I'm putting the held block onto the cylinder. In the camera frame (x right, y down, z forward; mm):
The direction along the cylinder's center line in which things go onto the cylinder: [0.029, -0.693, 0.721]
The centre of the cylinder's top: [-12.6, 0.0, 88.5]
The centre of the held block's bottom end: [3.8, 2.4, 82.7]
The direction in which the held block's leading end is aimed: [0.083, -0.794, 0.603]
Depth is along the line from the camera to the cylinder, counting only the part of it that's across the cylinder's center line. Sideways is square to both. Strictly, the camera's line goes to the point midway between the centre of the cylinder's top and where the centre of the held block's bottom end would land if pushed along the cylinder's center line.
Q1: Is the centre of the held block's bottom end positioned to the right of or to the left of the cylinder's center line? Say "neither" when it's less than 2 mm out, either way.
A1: Right
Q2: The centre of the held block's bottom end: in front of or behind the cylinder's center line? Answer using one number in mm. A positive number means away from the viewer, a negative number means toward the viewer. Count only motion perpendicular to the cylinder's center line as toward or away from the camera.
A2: -4.0
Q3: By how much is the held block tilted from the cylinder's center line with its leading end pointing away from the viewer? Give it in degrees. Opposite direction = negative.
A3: -9
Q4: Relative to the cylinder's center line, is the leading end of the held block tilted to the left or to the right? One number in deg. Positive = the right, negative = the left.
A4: +2
